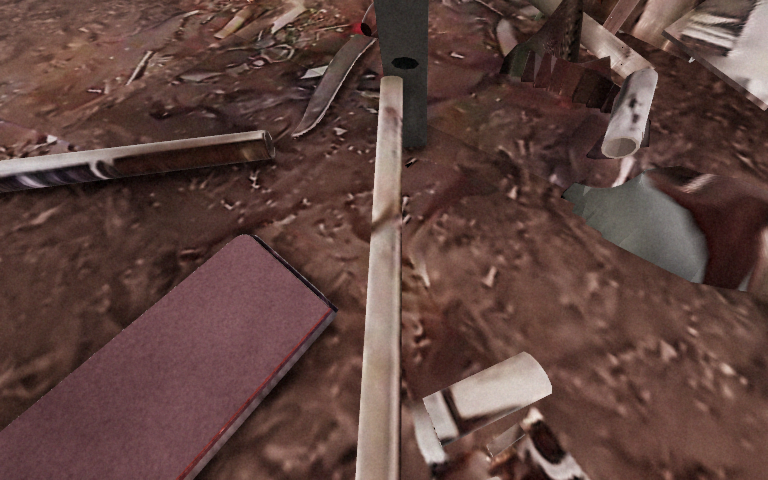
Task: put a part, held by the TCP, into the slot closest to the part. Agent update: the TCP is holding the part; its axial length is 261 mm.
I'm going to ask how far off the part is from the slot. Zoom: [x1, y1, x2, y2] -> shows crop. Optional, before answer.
[340, 40, 440, 140]
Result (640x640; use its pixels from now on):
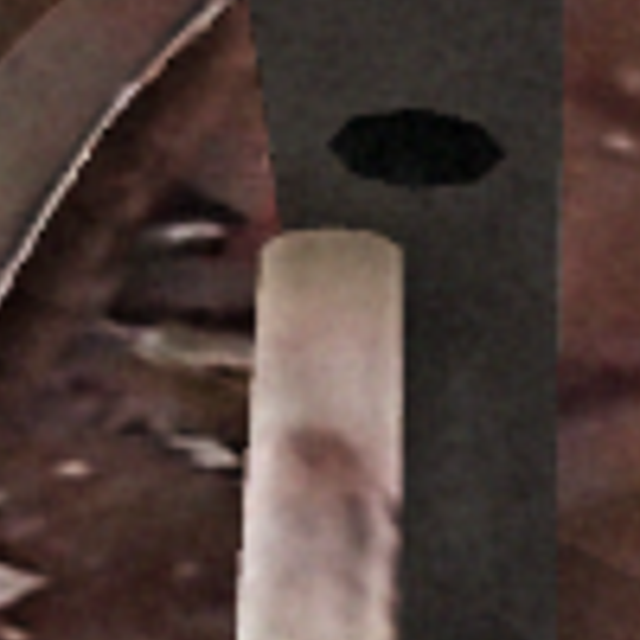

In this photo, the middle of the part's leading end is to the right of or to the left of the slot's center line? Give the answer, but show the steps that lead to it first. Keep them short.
Leading end at (330, 249), slot at (416, 149)
Gap along the axis ≈ 1.1 mm
Pushed straight in, it lands at (331, 242)
Its miss has a component of 84.3 px to the left
Scale that way ≈ 10.17 px/mm
Offset = 84.3 / 10.17 = 8.3 mm
Answer: Left

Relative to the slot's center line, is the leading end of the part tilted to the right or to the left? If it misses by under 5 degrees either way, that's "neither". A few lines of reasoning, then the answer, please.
Leading end at (330, 249)
30 mm back along its center line: (324, 450)
If it were straight, that would be at (325, 448)
The difference has a component of 1.6 px to the left
At about 10.8 px/mm, that's 1.6 / 10.8 = 0.1 mm
Its back end leans asin(0.1 / 30) = 0° that way
Answer: neither

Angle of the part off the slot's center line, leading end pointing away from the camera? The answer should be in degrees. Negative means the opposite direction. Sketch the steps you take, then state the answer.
If it were straight, the part would be seen about 31° from end-on
It's seen about 32° from end-on
Its back end leans 32 - 31 = 1° further from the camera, so its leading end points nearer to the camera
Answer: -1

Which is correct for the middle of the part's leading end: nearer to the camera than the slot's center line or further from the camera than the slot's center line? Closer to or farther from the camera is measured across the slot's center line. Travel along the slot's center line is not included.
Further

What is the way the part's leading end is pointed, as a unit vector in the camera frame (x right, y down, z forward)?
[0.03, -0.90, 0.44]
